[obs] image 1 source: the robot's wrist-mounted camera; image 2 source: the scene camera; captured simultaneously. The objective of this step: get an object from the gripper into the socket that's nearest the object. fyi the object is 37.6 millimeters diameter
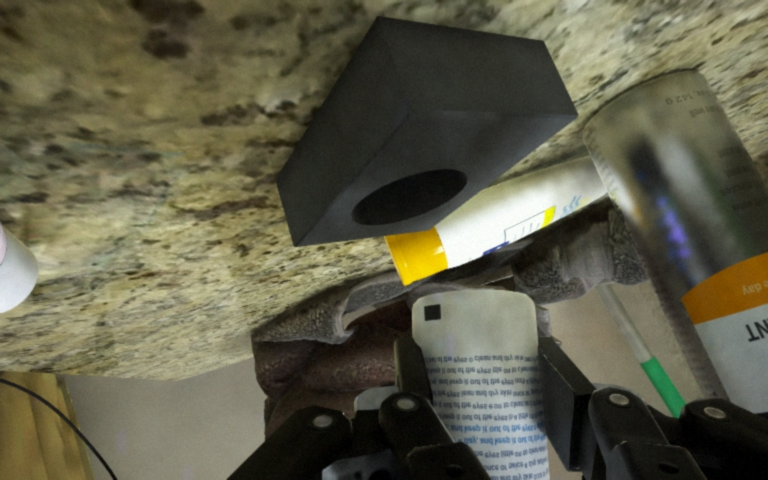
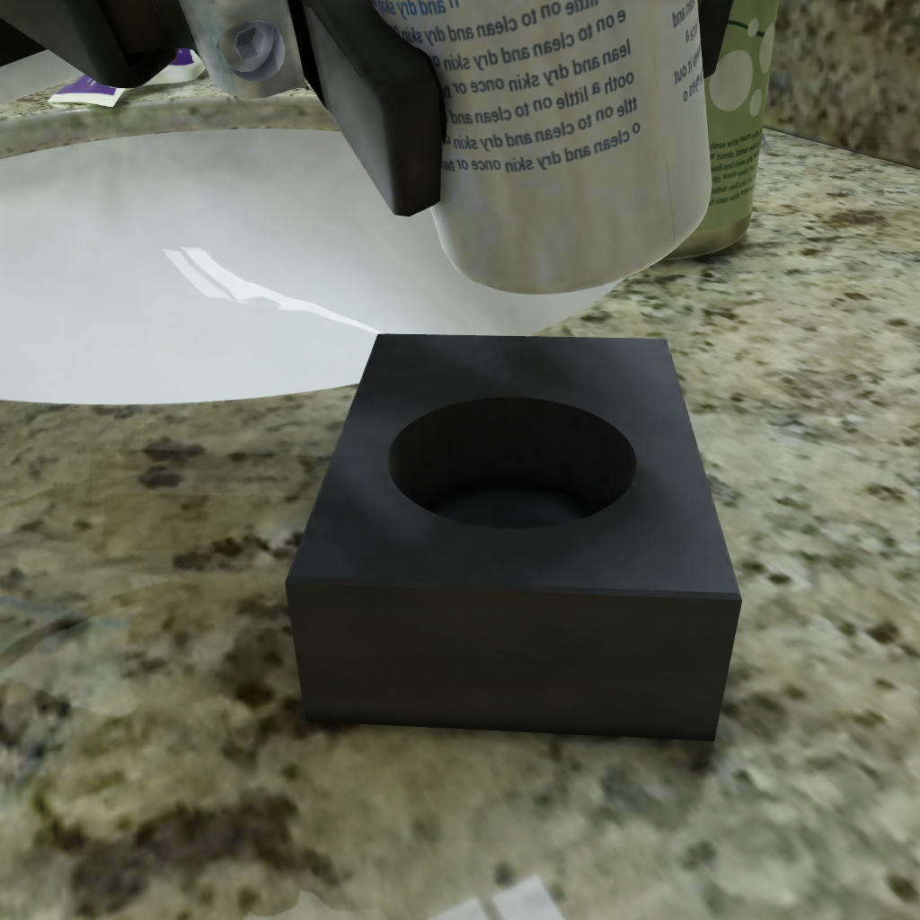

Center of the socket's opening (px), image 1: [409, 199]
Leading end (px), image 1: [471, 296]
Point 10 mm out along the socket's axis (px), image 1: [419, 227]
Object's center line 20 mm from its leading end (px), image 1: [475, 362]
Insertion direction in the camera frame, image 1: [-0.30, -0.91, 0.27]
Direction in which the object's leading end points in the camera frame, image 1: [-0.01, -0.97, 0.25]
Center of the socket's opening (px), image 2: [511, 455]
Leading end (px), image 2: [576, 230]
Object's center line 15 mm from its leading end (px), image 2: [556, 128]
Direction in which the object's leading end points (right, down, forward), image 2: [0.25, 0.73, 0.64]
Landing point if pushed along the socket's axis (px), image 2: [564, 448]
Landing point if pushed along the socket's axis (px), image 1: [434, 194]
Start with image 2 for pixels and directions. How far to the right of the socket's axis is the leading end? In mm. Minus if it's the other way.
8.5
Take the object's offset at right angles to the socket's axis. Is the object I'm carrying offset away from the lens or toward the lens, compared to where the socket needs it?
It's offset away from the lens.
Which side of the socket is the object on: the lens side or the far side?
the far side
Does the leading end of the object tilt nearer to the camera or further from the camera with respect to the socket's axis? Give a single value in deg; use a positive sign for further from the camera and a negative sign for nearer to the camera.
11
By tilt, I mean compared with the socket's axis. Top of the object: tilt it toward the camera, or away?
Away
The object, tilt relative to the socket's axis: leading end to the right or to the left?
Right
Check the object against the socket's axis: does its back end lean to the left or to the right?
Left
